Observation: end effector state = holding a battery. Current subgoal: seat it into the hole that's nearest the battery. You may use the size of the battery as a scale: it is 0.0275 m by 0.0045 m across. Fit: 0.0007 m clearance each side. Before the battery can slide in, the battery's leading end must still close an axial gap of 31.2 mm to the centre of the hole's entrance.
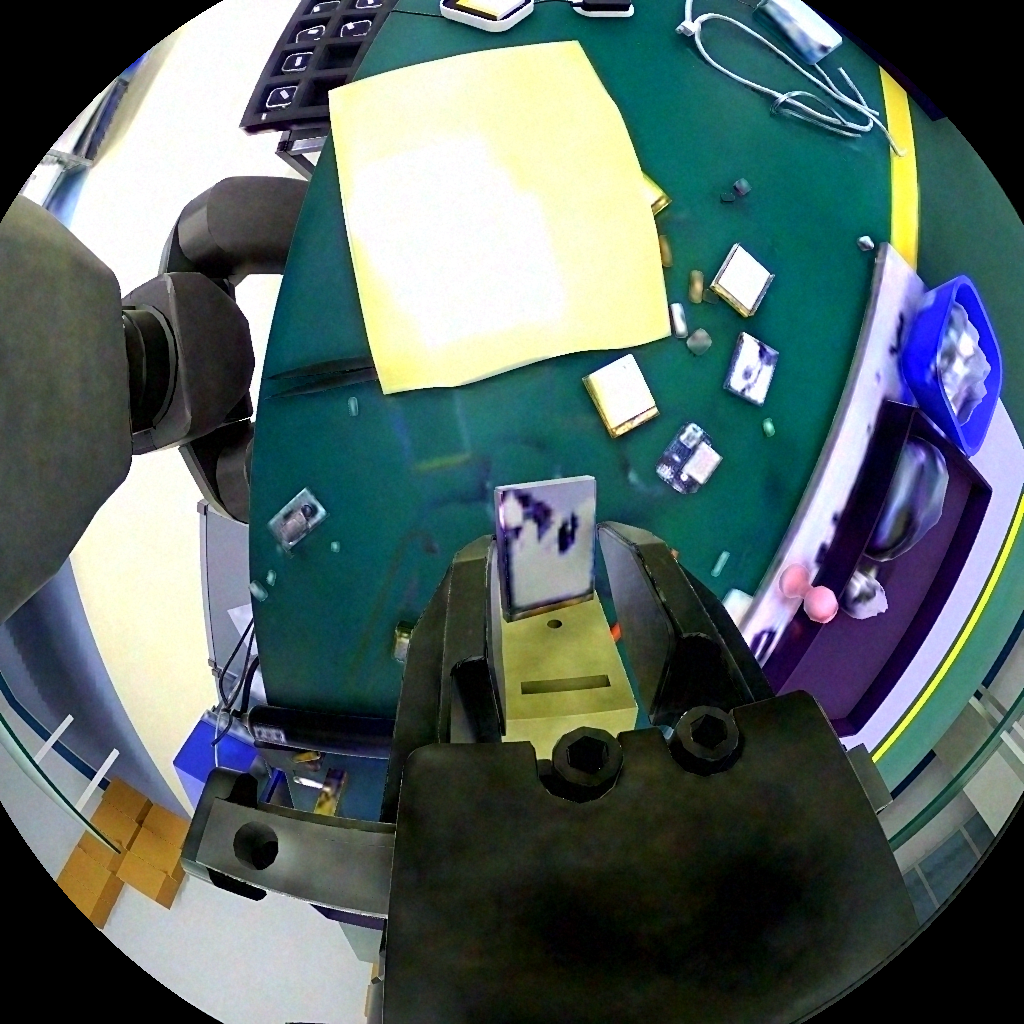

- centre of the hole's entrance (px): (565, 684)
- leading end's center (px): (549, 608)
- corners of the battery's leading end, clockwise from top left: (501, 616), (586, 594), (594, 600), (508, 624)
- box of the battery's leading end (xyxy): [501, 594, 594, 624]
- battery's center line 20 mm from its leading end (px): (548, 541)
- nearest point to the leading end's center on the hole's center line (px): (567, 607)
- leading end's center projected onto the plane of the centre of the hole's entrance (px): (550, 686)
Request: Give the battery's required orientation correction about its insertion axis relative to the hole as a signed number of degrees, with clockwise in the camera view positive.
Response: 22.6°
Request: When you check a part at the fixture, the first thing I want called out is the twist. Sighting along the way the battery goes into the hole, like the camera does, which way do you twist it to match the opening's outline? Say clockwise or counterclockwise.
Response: clockwise
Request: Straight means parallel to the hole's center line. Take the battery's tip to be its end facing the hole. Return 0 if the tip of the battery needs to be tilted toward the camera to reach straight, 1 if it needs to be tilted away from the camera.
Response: 1
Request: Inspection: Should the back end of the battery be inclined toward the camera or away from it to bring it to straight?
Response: The back end should be inclined 6.1° toward the camera.
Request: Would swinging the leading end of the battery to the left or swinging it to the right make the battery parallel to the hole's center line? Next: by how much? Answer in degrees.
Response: 0.0°
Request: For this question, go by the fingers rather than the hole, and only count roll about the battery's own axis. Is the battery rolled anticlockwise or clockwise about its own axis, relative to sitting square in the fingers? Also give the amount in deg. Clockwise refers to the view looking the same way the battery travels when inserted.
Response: 21.9° anticlockwise
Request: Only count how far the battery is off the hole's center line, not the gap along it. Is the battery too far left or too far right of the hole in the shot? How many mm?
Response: Left, 4.9 mm
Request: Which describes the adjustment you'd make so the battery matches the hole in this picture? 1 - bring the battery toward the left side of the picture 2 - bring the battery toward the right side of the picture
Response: 2
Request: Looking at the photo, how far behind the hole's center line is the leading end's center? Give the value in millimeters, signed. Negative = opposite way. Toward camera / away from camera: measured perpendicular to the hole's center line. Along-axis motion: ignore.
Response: -0.6
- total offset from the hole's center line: 5.0 mm
